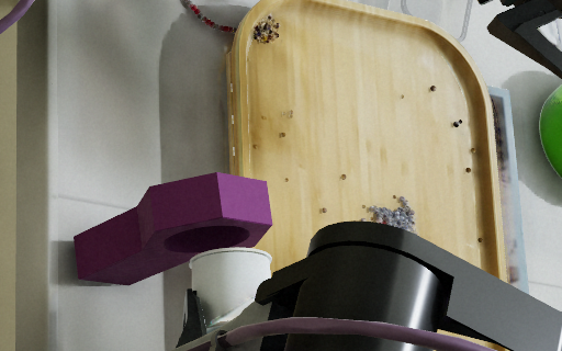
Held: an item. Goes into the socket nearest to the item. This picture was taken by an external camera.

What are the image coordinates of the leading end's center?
(230, 259)
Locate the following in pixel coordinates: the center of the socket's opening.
(206, 239)
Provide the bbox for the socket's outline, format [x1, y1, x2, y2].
[162, 225, 250, 252]
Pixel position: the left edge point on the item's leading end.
(188, 262)
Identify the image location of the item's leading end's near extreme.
(228, 247)
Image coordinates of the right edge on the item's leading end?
(271, 257)
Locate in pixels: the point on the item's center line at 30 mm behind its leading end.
(233, 308)
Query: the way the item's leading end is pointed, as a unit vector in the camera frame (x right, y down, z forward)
[-0.06, -0.94, 0.33]
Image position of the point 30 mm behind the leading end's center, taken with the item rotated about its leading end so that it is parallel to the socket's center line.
(236, 308)
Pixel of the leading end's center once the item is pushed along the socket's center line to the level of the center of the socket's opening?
(227, 237)
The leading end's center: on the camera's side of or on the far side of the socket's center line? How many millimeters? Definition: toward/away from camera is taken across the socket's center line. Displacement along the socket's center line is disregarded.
Can't tell exactly from this view: probably between 3 mm to the camera's side and 7 mm to the far side. I'd look again from closer, or from another side.
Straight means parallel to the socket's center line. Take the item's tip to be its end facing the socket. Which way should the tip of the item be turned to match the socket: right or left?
Left
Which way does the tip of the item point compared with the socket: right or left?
Right
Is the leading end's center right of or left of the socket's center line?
Right
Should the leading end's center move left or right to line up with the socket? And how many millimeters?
Left, 12 mm
